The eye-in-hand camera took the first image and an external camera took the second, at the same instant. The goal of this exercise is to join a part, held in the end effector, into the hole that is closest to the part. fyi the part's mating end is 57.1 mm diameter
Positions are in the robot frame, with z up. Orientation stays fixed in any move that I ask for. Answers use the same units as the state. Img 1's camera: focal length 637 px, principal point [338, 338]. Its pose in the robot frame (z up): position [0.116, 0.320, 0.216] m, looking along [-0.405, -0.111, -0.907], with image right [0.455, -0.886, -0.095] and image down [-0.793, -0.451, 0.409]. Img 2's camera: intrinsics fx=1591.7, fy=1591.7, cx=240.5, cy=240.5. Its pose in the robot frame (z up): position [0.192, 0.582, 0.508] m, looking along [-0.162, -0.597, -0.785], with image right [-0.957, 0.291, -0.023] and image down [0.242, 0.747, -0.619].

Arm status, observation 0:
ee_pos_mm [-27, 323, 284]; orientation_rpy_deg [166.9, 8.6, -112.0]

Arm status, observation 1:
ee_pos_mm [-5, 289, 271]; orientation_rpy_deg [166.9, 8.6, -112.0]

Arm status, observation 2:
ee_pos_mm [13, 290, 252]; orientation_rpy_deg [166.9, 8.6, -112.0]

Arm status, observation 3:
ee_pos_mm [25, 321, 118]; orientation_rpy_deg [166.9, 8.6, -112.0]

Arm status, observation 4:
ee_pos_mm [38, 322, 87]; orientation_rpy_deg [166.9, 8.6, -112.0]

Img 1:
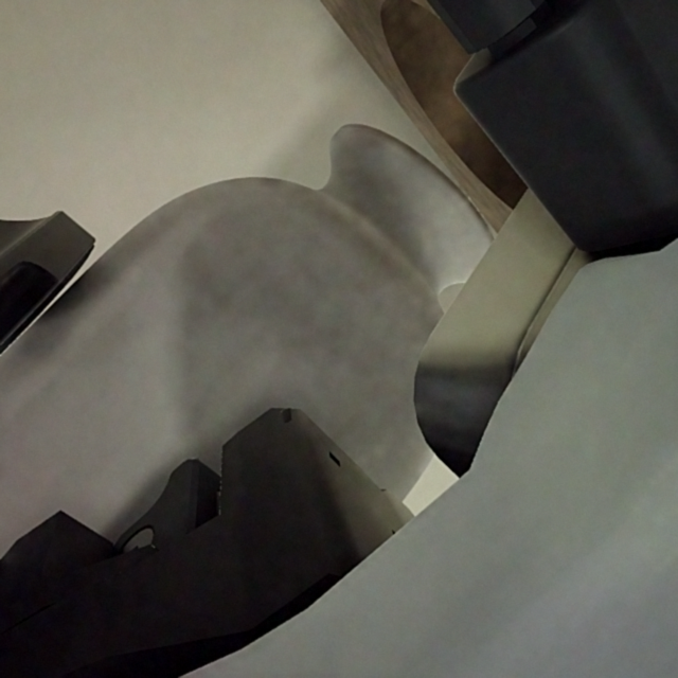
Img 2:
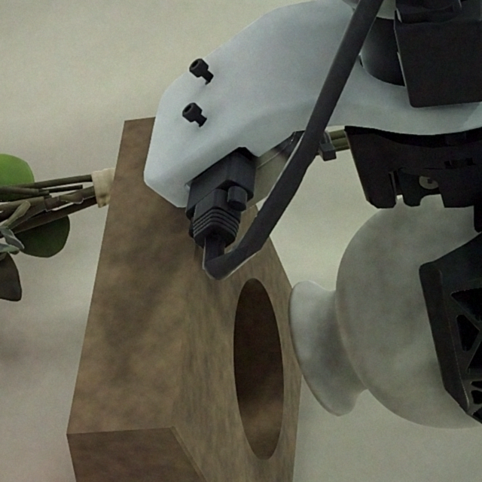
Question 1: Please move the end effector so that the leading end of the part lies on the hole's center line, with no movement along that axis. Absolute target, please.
[40, 327, 86]
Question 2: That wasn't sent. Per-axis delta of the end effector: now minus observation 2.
[25, 32, -165]
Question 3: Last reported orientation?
[166.9, 8.6, -112.0]
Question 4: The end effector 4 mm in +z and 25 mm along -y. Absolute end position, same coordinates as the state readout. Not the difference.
[38, 297, 91]
